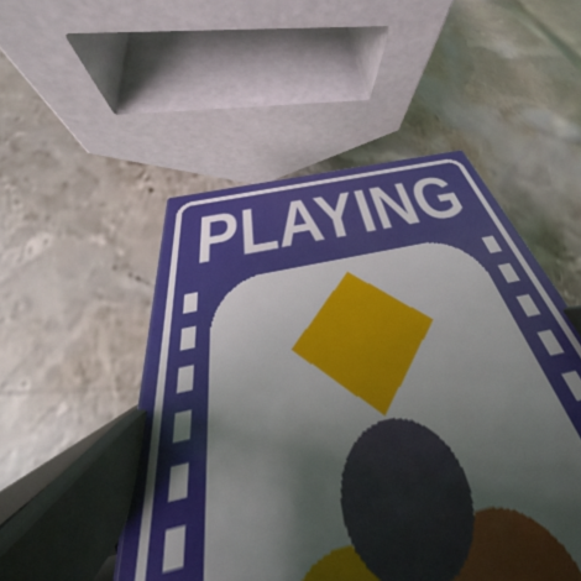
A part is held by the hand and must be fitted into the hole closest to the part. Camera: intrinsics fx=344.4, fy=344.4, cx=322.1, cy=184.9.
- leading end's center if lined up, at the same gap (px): (252, 177)
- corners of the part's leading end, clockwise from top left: (165, 196), (462, 147), (441, 205), (197, 249)

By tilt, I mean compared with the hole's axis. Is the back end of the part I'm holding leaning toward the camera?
Yes.

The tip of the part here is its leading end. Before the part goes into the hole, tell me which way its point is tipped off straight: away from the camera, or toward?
Away
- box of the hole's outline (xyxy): [63, 25, 390, 114]
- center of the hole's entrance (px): (244, 72)

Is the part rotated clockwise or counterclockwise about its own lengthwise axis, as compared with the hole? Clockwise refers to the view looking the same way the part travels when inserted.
counterclockwise

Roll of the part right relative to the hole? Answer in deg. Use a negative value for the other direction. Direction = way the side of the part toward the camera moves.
-5.2

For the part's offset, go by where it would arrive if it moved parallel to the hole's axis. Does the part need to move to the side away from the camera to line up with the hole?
No

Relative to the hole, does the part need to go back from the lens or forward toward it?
Forward toward the lens, 14 mm.
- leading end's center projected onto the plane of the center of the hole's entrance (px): (305, 108)
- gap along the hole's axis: 28 mm

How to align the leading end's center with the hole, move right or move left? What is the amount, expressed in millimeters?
left, 13 mm
